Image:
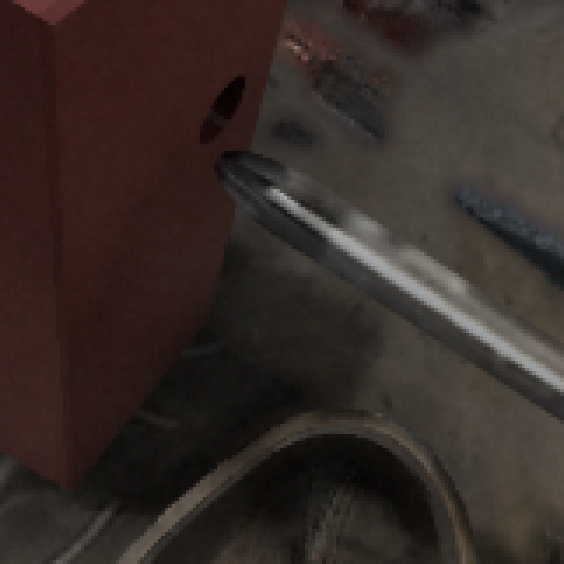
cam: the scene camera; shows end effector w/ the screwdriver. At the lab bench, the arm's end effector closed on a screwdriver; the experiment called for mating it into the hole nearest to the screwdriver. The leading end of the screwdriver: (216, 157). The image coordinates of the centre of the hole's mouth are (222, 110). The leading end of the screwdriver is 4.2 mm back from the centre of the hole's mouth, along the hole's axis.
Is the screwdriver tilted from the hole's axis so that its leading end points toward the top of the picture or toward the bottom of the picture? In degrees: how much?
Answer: Up, 2°

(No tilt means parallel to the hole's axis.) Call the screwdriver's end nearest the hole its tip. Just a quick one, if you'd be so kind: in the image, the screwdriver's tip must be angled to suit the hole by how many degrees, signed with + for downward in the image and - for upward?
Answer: +2°

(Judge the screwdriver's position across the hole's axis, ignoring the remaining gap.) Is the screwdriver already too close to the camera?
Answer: Yes

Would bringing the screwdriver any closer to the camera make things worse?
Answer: Yes
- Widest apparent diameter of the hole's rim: 80 px
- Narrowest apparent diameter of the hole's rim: 23 px
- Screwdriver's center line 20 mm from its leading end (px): (432, 298)
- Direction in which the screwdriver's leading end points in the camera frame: [-0.83, -0.55, -0.05]
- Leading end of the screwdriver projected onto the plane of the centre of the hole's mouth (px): (170, 128)
